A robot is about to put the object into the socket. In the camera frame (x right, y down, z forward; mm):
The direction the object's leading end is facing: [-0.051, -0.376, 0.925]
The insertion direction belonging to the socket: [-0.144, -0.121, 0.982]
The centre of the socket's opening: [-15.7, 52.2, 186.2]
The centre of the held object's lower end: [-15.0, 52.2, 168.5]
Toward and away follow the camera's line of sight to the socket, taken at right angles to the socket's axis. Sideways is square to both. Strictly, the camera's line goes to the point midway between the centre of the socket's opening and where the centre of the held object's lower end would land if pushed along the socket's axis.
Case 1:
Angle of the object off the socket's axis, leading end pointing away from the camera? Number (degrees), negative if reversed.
-14
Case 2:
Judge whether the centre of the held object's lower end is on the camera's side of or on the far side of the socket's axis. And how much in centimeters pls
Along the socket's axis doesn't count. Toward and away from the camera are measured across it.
camera's side, 0.24 cm
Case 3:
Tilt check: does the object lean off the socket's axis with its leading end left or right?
right
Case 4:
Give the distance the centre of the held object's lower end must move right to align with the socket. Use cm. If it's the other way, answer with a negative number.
0.16
